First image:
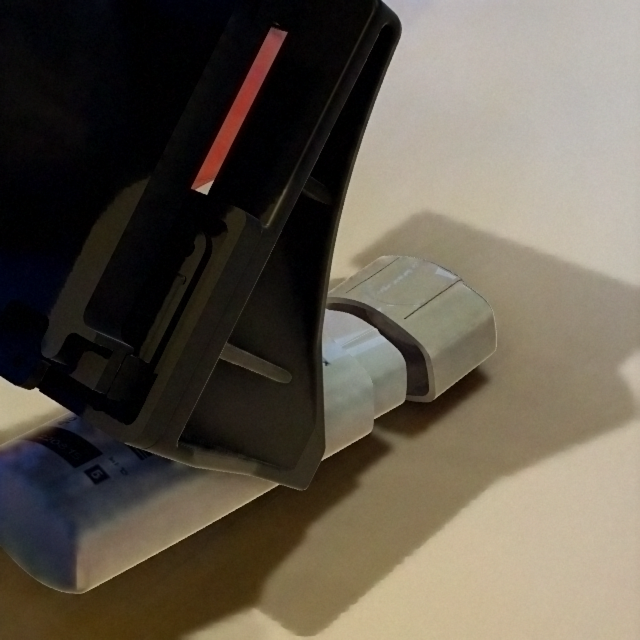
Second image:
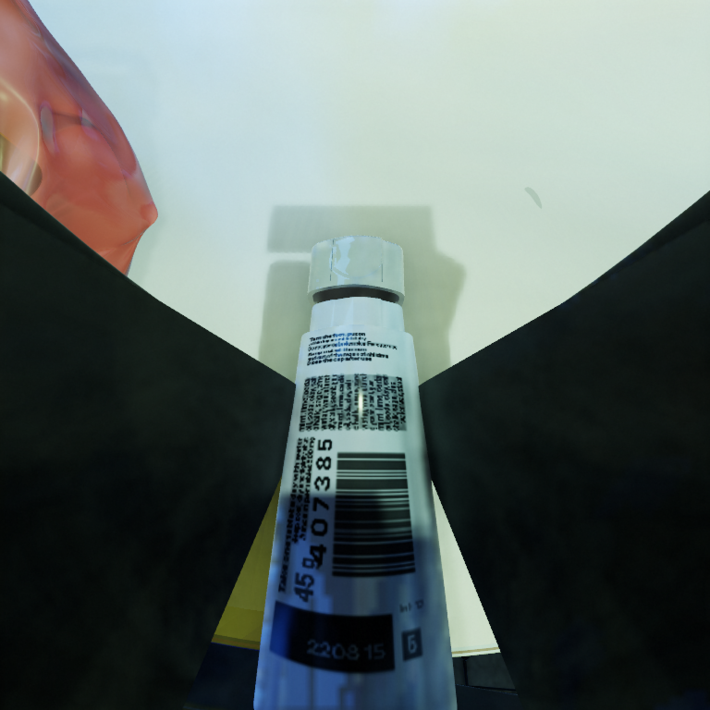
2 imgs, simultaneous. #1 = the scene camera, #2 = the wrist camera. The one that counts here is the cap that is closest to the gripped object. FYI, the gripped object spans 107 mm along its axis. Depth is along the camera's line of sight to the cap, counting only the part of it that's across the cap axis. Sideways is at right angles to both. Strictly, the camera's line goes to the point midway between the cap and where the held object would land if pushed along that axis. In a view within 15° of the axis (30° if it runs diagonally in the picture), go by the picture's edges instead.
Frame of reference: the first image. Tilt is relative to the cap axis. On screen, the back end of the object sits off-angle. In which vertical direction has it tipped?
Up
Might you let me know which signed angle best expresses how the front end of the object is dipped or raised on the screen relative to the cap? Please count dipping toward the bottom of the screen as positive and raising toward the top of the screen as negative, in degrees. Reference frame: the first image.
+6.8°
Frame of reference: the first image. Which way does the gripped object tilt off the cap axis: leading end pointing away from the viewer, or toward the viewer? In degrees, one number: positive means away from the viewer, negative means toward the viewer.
8.1
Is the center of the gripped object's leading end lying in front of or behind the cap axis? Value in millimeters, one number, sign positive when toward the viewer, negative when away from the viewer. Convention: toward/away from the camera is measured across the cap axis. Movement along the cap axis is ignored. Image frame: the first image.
3.0
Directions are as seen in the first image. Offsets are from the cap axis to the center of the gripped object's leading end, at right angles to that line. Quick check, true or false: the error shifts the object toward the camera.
True
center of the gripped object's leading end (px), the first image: [352, 355]
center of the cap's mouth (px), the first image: [374, 348]
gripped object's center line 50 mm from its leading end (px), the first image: [213, 427]
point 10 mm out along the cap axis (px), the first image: [349, 366]
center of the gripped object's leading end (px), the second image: [357, 316]
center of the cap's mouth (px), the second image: [356, 302]
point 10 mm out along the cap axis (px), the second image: [355, 321]
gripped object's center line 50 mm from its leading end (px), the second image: [356, 431]
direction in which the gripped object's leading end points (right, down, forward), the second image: [0.01, -0.89, 0.45]
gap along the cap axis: 8.8 mm
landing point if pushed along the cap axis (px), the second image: [357, 298]
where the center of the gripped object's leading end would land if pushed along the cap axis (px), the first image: [374, 339]
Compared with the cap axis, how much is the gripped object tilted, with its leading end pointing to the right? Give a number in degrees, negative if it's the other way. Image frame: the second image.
-0.9
